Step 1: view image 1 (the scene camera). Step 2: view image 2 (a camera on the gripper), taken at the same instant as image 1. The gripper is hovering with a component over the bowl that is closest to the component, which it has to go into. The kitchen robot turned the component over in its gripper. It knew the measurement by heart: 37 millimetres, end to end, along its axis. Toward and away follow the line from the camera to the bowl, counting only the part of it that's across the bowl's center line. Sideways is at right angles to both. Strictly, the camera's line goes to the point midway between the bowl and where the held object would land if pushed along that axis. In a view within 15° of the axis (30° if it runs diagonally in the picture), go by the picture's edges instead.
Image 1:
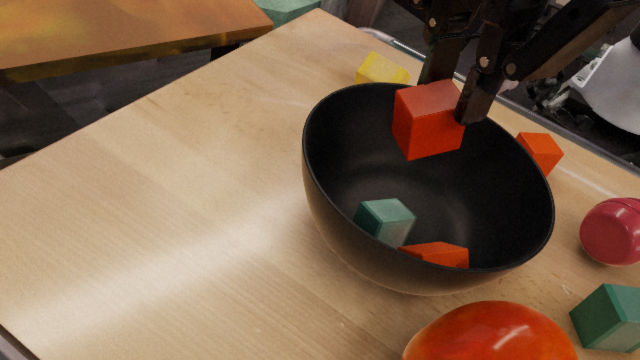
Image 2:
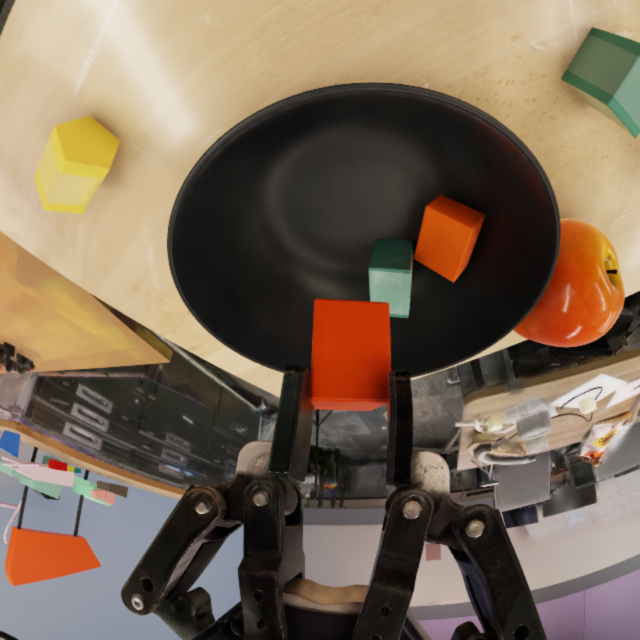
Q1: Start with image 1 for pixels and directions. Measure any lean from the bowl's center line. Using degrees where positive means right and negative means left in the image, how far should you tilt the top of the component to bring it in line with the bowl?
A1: 12.1°
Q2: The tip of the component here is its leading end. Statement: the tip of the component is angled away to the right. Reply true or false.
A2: true
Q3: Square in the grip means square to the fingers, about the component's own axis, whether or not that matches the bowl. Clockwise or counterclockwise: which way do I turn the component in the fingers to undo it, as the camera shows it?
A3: counterclockwise
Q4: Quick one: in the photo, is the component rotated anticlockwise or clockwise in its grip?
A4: It's rotated clockwise in its grip.
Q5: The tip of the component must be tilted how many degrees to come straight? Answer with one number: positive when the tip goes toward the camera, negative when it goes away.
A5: +11.2°
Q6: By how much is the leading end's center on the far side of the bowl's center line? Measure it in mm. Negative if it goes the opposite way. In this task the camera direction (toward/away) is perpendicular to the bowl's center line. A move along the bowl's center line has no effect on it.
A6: 4.0
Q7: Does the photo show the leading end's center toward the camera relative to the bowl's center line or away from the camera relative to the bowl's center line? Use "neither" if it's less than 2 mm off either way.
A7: Away
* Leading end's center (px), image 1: [424, 140]
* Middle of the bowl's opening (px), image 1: [430, 160]
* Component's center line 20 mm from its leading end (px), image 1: [428, 117]
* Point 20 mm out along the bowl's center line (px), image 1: [442, 137]
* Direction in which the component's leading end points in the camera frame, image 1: [0.05, 0.64, 0.76]
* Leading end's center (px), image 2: [347, 317]
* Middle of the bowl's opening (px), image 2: [369, 295]
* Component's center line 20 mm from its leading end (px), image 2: [346, 364]
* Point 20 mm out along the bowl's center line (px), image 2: [372, 334]
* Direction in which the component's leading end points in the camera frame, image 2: [0.04, -0.94, 0.35]
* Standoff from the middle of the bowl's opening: 9.3 mm
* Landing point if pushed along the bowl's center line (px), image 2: [346, 299]
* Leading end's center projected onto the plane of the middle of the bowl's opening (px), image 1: [419, 151]
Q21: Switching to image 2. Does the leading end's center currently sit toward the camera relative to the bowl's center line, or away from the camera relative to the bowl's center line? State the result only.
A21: Away
